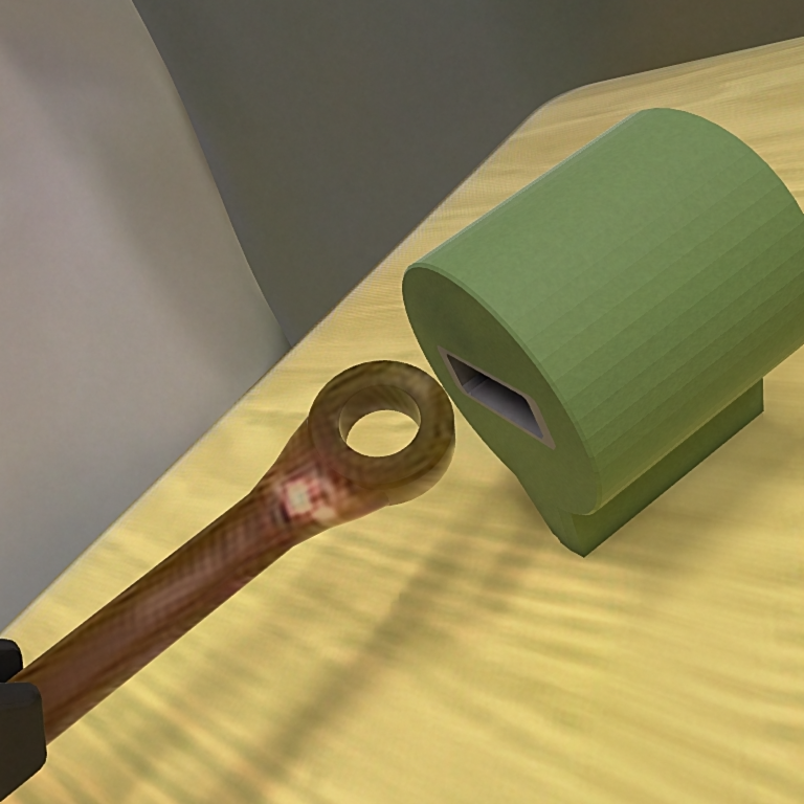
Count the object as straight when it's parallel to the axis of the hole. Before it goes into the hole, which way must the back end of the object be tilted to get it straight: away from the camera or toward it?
The back end must be tilted 5° away from the camera.
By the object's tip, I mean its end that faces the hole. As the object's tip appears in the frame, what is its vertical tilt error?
Tip tilted up
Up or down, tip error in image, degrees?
Up 2°
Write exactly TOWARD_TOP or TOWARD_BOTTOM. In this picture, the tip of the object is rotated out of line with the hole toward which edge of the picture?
TOWARD_TOP
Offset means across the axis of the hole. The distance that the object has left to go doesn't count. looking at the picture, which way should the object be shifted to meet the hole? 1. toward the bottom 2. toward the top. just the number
1
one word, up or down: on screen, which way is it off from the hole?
up
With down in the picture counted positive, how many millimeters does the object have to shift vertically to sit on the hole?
7.0 mm
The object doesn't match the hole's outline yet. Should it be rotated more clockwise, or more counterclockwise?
It should be rotated more counterclockwise.
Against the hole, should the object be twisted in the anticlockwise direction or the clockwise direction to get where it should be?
anticlockwise
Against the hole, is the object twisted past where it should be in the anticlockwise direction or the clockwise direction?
clockwise
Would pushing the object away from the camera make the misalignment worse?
Yes
